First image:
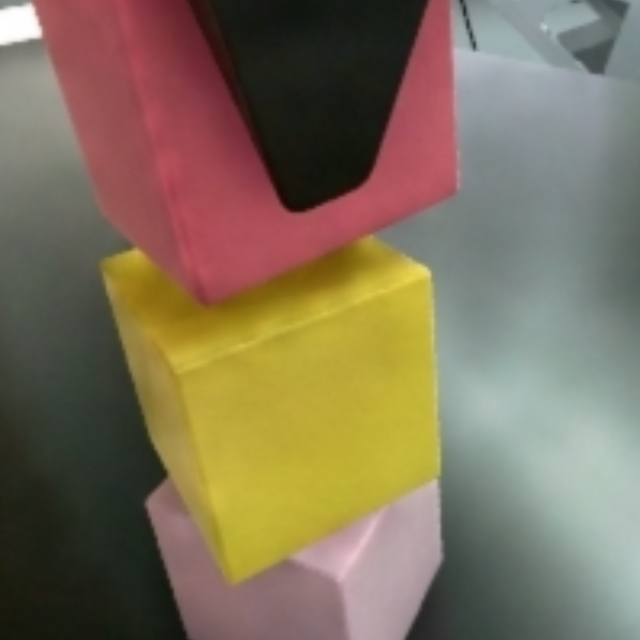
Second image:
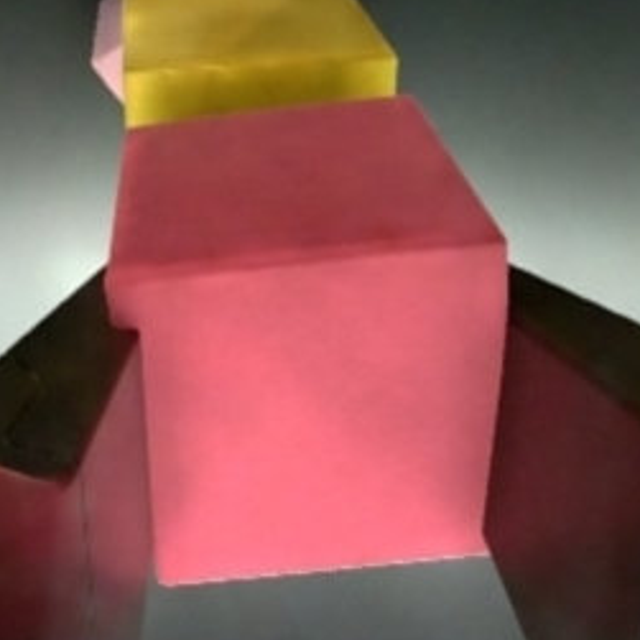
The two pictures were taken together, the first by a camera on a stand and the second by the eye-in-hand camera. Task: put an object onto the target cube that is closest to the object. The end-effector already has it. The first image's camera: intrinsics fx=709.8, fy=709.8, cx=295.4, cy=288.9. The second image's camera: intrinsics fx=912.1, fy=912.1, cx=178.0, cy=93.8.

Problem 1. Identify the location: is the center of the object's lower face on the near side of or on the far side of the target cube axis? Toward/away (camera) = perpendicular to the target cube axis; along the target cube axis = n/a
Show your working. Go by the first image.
The first image: leading end at (268, 208), target cube at (250, 263)
The second image: leading end at (278, 236), target cube at (262, 183)
Let g be the gap along the axis, d the offset away from the first image's camera, and s the offset to the right in the first image
s ≈ 3.6 mm
In the first image it looks 6.8 mm out along the axis: 0.9 g + 0.44 d - 0.01 s = 6.8
In the second image it looks 0.2 mm across the axis (right is positive): 0.84 d - 0.55 s = 0.2
Solving: g = 6.3 mm, d = 2.6 mm
=> Far side
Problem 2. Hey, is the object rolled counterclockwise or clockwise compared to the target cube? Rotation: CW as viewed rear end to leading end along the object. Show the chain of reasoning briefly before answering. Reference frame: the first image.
Across its leading end, its midline runs from (144, 258) to (376, 164)
Matched to the target cube, that would run from (140, 255) to (381, 167)
So it's rolled about 4° counterclockwise
=> Counterclockwise
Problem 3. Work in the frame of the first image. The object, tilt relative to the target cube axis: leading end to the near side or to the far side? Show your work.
If it were straight, the object would be seen about 68° from end-on
It's seen about 65° from end-on
Its rear end leans 68 - 65 = 3° to the near side, so its leading end points to the far side
=> Far side
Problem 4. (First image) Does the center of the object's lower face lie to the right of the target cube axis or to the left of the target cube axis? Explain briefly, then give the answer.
Leading end at (268, 208), target cube at (250, 263)
Gap along the axis ≈ 6.3 mm
Pushed straight on, it lands at (275, 250)
Its miss has a component of 26.4 px right
Scale that way ≈ 7.3 px/mm
Offset = 26.4 / 7.3 = 3.6 mm
=> Right
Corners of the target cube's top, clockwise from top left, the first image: (95, 259), (303, 192), (435, 267), (170, 371)
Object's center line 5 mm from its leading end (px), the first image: (262, 174)
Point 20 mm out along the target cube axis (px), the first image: (223, 117)
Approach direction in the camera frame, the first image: [0.13, 0.87, 0.48]
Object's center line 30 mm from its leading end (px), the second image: (310, 393)
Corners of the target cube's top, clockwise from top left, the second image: (120, 70), (400, 53), (387, 284), (138, 301)
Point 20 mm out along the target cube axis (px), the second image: (285, 270)
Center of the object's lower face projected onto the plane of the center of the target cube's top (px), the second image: (271, 211)
